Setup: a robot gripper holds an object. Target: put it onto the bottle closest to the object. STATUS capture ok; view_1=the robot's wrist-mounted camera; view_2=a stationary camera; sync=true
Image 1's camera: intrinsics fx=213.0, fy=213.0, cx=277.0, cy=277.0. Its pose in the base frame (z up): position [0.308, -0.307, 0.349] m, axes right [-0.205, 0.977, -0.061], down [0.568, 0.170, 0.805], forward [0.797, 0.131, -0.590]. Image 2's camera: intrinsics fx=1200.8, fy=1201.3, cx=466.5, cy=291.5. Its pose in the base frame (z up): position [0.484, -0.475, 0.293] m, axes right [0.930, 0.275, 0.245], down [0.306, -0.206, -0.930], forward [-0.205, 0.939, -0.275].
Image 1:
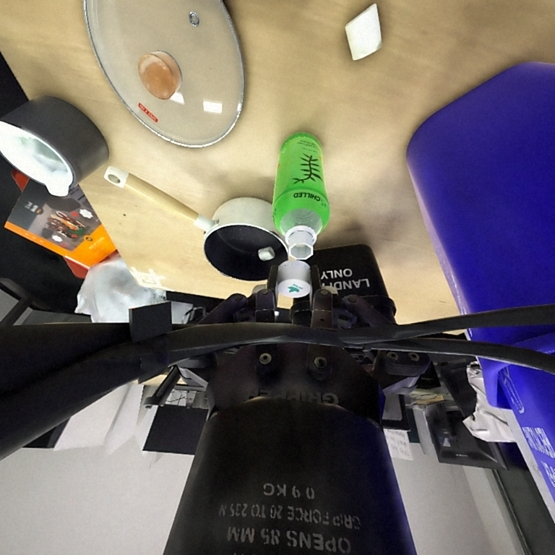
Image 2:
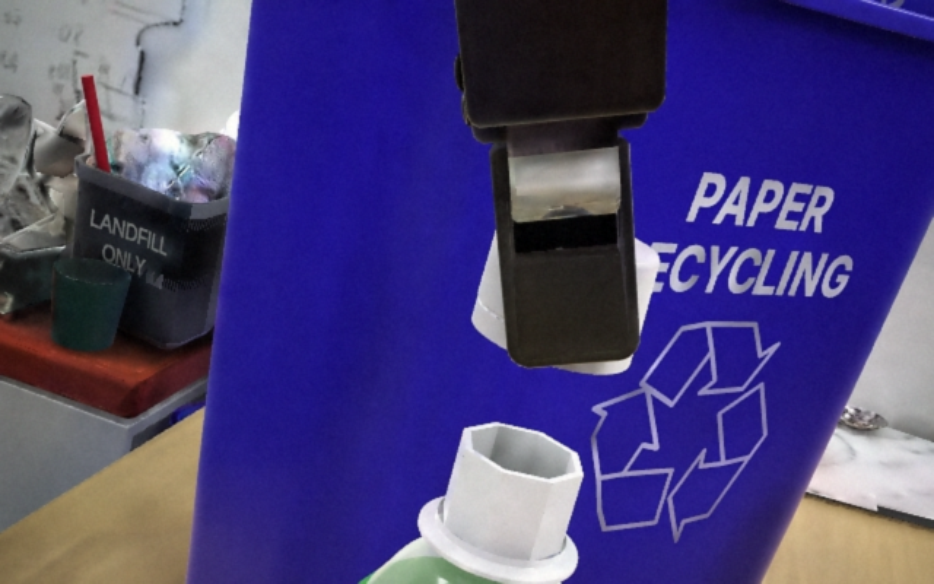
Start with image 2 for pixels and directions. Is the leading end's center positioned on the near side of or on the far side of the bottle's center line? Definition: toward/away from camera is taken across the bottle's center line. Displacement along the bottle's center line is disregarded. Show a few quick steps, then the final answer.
Image 2: leading end at (550, 341), bottle at (523, 451)
Image 1: leading end at (294, 270), bottle at (300, 251)
Let g be the gap along the axis, d the offset away from image 2's camera, and s the offset to the right in image 2
s ≈ -0.8 mm
In image 2 it looks 20.5 mm out along the axis: 0.92 g + 0.38 d = 20.5
In image 1 it looks -6.0 mm across the axis (right is positive): 0.99 d - 0.17 s = -6.0
Solving: g = 24.8 mm, d = -6.2 mm
Final answer: Near side
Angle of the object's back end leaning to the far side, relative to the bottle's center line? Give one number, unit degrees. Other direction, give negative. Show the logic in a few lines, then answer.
Leading end at (550, 341)
10 mm back along its center line: (565, 290)
If it were straight, that would be at (565, 290)
The difference has a component of 0.1 px to the far side
At about 1.41 px/mm, that's 0.1 / 1.41 = 0.1 mm
Its back end leans asin(0.1 / 10) = 1° that way, so its leading end points to the near side
Final answer: +1
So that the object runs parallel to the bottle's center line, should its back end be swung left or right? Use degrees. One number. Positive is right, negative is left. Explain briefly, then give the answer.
Leading end at (550, 341)
10 mm back along its center line: (565, 290)
If it were straight, that would be at (565, 290)
The difference has a component of 0.5 px right
At about 5.59 px/mm, that's 0.5 / 5.59 = 0.1 mm
Its back end leans asin(0.1 / 10) = 1° that way, so its leading end points left
Final answer: -1
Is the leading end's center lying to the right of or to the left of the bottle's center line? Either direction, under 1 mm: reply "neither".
neither
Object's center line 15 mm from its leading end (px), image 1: (294, 283)
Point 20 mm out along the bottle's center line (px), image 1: (300, 267)
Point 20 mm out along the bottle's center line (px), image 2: (550, 356)
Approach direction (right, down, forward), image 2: [-0.25, 0.93, 0.28]
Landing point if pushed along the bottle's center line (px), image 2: (515, 462)
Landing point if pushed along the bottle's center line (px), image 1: (294, 250)
